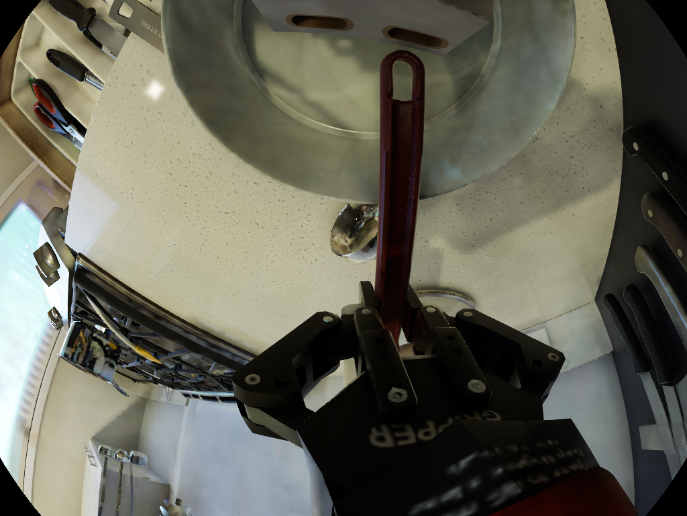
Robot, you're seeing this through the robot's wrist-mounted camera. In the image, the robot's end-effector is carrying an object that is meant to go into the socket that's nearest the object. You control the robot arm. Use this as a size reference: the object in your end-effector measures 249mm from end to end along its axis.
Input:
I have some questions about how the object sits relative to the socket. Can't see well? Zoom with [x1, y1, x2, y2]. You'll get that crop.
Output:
[300, 0, 490, 190]
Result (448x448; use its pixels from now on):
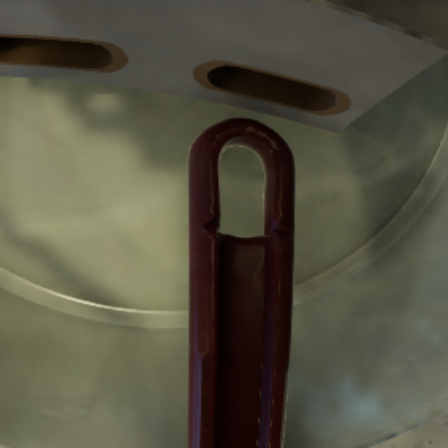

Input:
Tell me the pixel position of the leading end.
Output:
(241, 118)

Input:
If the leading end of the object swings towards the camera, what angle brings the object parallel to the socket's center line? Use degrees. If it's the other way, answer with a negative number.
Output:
-3

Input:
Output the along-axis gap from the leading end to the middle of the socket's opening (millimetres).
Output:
3.0

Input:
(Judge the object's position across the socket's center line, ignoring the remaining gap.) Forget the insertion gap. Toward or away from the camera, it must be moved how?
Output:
Toward the camera

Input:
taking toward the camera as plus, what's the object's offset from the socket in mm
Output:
-11.0 mm

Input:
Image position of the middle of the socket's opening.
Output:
(272, 88)

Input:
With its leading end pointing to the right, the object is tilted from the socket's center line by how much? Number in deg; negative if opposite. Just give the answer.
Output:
-8

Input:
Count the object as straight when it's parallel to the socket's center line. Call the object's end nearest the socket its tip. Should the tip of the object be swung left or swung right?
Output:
It should be swung right.

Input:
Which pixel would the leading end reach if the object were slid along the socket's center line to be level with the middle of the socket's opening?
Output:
(243, 105)

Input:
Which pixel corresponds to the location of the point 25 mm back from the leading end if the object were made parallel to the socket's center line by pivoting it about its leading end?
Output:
(223, 238)

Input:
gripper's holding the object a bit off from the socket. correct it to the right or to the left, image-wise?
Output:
to the right

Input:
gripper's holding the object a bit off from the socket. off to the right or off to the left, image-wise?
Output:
to the left

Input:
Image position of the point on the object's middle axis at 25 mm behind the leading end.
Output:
(241, 241)
